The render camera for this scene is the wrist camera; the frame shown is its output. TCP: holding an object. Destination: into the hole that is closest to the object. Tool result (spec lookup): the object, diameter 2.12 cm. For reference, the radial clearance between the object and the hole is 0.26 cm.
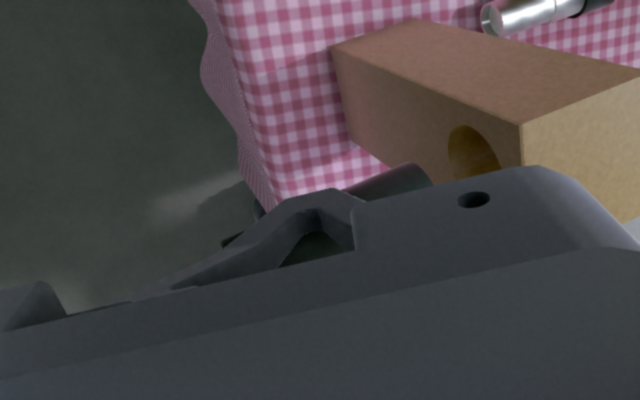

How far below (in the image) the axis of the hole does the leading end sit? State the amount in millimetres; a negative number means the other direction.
1.7
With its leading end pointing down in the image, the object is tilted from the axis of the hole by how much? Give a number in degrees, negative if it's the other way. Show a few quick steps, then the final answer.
Leading end at [422, 198]
30 mm back along its center line: [320, 243]
If it were straight, that would be at [319, 241]
The difference has a component of 2.3 px down in the image
At about 3.96 px/mm, that's 2.3 / 3.96 = 0.6 mm
Its back end leans asin(0.6 / 30) = 1° that way, so its leading end points up in the image
So: -1
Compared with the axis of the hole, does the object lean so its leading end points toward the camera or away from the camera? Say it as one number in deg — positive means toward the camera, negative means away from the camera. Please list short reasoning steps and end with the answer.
If it were straight, the object would be seen about 68° from end-on
It's seen about 67° from end-on
Its back end leans 68 - 67 = 1° toward the camera, so its leading end points away from the camera
So: -1
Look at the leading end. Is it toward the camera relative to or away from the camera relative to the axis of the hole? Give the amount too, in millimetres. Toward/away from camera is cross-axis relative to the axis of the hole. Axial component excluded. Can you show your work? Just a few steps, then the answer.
Leading end at [422, 198], hole at [474, 169]
Gap along the axis ≈ 19.0 mm
Pushed straight in, it lands at [482, 173]
Its miss has a component of 5.5 px toward the camera
Scale that way ≈ 1.79 px/mm
Offset = 5.5 / 1.79 = 3.1 mm
So: toward, 3.1 mm
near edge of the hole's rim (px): [498, 160]
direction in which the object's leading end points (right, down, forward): [0.90, -0.38, 0.23]
